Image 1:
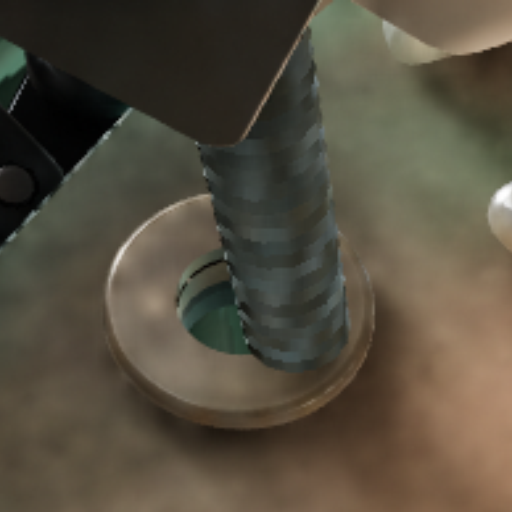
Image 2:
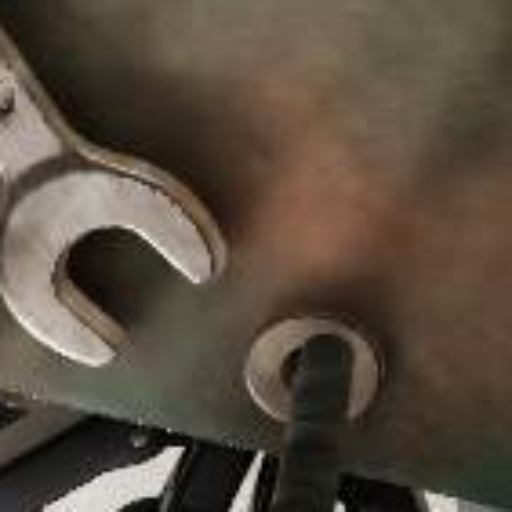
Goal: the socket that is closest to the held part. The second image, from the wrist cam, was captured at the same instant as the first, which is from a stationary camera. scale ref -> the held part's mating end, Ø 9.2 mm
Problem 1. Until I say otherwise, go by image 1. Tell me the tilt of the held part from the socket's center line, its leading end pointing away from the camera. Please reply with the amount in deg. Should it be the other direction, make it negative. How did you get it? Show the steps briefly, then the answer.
Leading end at (298, 333)
20 mm back along its center line: (268, 178)
If it were straight, that would be at (307, 199)
The difference has a component of 20.4 px further from the camera
At about 11.3 px/mm, that's 20.4 / 11.3 = 1.8 mm
Its back end leans asin(1.8 / 20) = 5° that way, so its leading end points nearer to the camera
Answer: -5
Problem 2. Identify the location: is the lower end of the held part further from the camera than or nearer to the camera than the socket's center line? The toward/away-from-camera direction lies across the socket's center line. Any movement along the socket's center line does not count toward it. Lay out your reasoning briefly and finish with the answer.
Image 1: leading end at (298, 333), socket at (240, 300)
Image 2: leading end at (328, 351), socket at (312, 372)
Let g be the gap along the axis, d the offset away from image 1's camera, and s the offset to the right in image 1
s ≈ 5.1 mm
In image 1 it looks -2.7 mm out along the axis: 0.51 g + 0.86 d - 0.03 s = -2.7
In image 2 it looks 2.0 mm across the axis (right is positive): -0.9 d - 0.43 s = 2.0
Solving: g = 2.9 mm, d = -4.7 mm
Answer: Nearer
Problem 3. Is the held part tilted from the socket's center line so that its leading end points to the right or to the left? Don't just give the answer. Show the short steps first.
Leading end at (298, 333)
20 mm back along its center line: (268, 178)
If it were straight, that would be at (307, 199)
The difference has a component of 38.8 px to the left
At about 13.66 px/mm, that's 38.8 / 13.66 = 2.8 mm
Its back end leans asin(2.8 / 20) = 8° that way, so its leading end points to the right
Answer: Right
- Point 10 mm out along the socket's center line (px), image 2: (307, 408)
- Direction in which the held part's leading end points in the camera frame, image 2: [0.08, -0.51, 0.86]
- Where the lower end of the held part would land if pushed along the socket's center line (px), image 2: (329, 341)
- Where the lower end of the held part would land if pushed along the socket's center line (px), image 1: (297, 350)
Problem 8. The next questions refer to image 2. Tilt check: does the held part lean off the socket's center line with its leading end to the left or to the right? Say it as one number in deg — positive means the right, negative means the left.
1
